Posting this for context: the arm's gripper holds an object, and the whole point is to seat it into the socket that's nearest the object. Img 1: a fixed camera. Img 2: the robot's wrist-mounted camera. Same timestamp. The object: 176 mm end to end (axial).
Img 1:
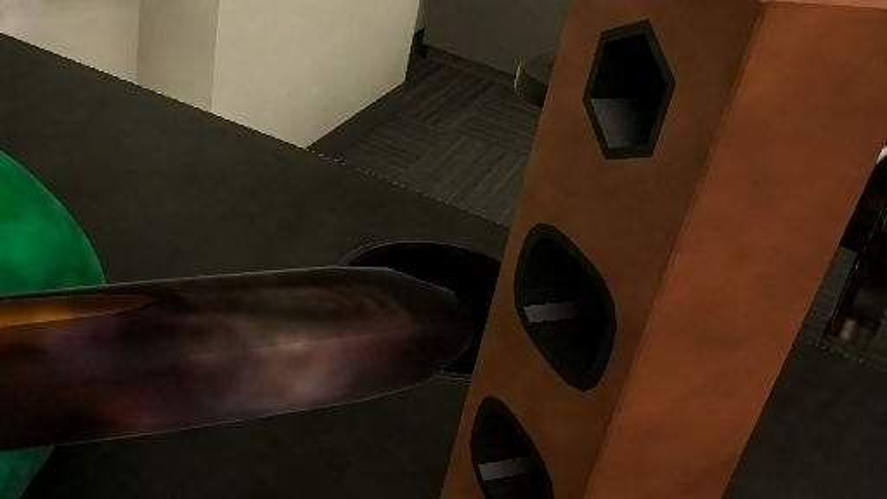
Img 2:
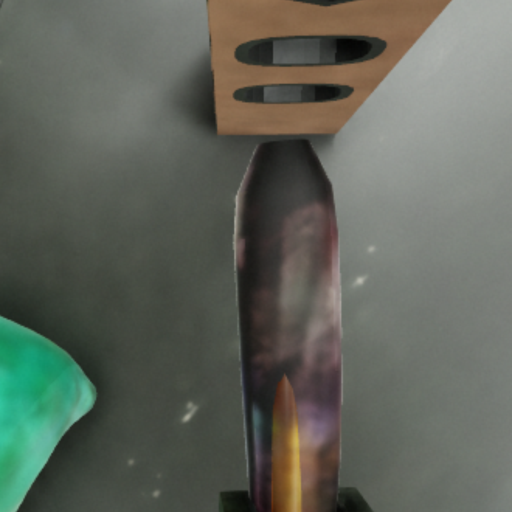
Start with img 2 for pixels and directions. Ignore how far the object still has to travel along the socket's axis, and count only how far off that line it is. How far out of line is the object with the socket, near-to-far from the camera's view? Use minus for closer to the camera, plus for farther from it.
+4 mm

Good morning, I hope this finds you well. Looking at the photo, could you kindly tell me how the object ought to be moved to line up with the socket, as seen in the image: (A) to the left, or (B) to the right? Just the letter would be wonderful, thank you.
B

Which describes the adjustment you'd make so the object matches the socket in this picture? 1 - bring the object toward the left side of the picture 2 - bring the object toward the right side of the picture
2

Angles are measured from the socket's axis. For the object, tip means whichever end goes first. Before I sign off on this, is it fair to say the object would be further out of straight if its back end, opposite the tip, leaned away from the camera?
No

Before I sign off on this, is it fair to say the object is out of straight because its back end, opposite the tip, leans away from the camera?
No

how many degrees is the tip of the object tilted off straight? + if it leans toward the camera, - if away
-3°

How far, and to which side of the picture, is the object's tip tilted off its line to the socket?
3° to the left

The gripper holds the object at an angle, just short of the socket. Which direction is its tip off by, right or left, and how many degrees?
Left, 3 degrees
